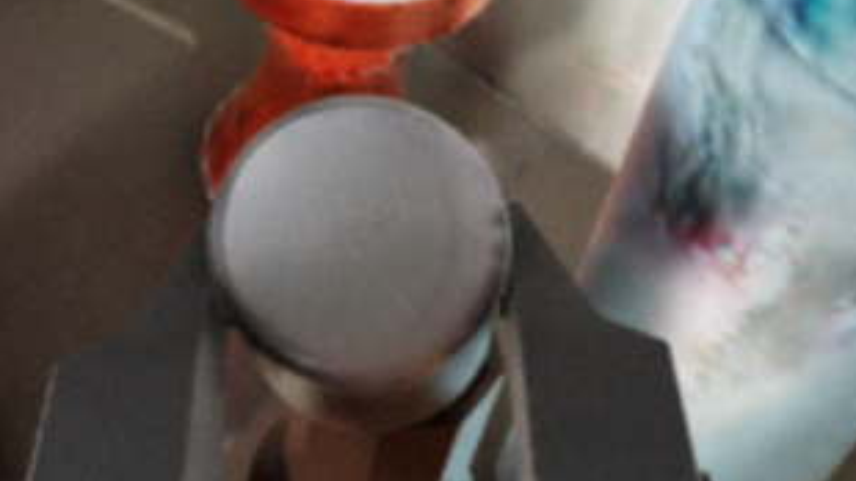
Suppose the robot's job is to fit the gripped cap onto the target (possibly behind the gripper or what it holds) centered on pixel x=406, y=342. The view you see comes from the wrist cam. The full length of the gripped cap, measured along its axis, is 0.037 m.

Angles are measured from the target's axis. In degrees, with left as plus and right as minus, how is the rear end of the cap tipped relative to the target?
+4°
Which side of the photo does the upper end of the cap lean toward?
The left.
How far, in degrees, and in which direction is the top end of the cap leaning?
4° to the left
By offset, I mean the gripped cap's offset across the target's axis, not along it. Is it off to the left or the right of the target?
left
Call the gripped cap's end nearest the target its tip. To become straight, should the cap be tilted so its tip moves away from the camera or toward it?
It should be tilted so its tip moves toward the camera.
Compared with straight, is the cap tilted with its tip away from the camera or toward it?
It's tilted with its tip away from the camera.
